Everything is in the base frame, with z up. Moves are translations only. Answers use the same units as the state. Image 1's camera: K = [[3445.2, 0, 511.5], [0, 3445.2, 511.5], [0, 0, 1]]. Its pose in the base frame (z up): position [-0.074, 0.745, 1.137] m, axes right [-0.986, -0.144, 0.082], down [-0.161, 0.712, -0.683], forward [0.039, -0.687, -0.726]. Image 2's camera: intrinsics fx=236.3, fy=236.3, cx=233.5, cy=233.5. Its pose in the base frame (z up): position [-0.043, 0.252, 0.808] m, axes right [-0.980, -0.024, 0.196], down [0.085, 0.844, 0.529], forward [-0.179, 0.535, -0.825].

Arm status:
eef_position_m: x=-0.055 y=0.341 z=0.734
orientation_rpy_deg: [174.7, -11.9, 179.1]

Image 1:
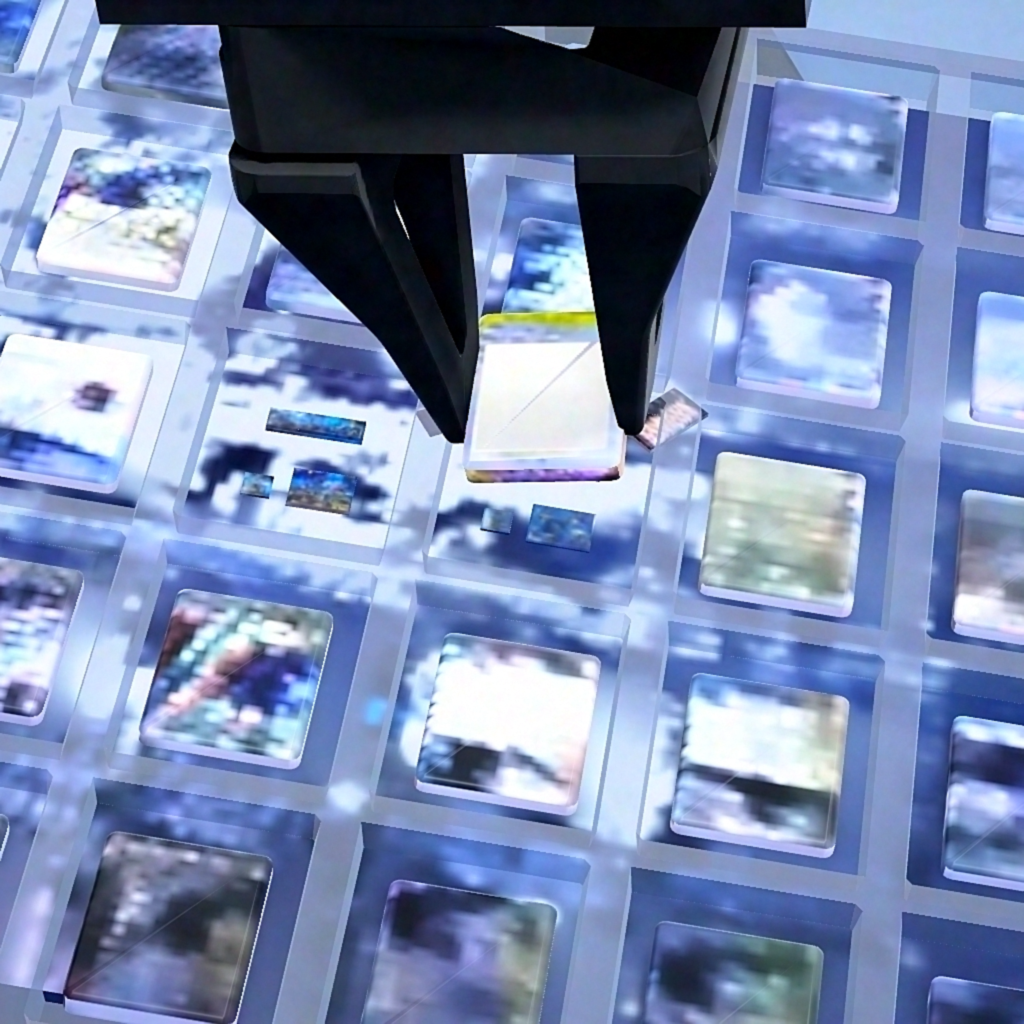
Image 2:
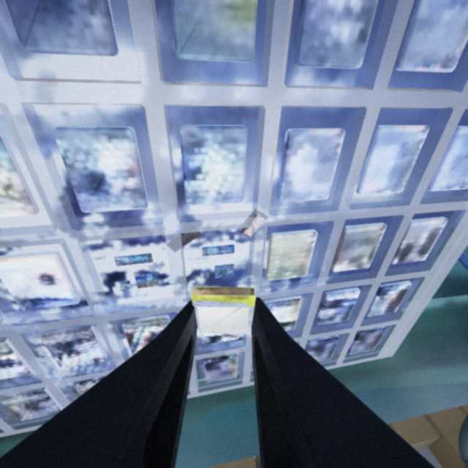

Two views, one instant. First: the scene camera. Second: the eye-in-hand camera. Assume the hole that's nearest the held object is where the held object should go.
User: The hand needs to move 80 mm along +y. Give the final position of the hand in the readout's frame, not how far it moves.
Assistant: x=-0.055 y=0.421 z=0.734

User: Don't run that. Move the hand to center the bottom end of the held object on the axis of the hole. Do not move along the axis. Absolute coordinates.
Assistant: x=-0.055 y=0.336 z=0.734
